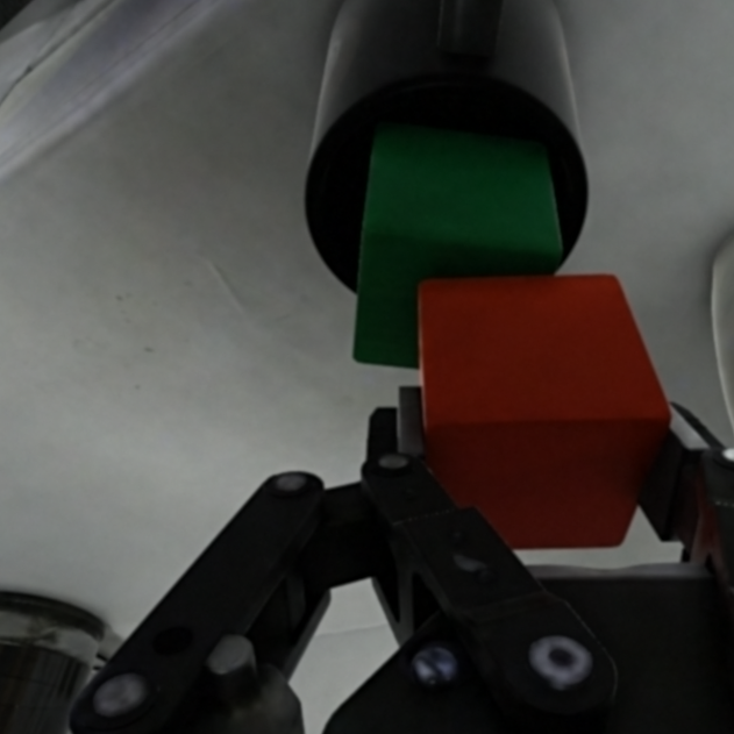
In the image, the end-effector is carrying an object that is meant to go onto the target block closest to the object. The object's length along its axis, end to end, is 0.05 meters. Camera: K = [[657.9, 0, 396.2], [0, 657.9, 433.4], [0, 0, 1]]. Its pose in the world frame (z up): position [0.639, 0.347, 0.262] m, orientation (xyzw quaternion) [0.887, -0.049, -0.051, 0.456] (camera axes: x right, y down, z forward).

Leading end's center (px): [508, 349]
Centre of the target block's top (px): [447, 314]
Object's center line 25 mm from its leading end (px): [520, 414]
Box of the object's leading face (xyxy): [418, 271, 617, 412]
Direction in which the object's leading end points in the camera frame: [0.00, -0.74, 0.67]
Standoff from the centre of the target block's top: 4.3 mm
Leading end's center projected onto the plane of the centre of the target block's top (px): [508, 338]
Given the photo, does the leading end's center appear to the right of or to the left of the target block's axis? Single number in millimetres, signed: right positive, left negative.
16.5
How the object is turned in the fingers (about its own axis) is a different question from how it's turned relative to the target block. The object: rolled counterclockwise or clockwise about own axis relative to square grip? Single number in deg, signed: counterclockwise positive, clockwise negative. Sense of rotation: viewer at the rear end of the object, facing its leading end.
1
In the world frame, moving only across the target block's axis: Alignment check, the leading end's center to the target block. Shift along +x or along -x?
-x
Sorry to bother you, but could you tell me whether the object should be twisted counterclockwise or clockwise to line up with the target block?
Clockwise
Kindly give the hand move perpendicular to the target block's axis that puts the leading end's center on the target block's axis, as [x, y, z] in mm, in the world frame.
[-16.4, 10.4, 0.0]
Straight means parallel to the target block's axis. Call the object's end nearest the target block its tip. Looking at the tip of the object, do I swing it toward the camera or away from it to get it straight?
Toward
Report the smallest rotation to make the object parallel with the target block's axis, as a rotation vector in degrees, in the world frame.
[6, -4, 0]
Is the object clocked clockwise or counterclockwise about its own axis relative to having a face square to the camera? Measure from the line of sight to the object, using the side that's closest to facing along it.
Clockwise
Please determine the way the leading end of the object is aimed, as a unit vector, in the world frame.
[-0.06, -0.11, -0.99]
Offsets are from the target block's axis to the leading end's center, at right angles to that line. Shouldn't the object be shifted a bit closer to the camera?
Yes
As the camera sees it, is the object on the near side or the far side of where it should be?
the far side
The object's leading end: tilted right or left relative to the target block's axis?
Left
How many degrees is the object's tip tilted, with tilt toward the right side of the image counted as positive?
-4°
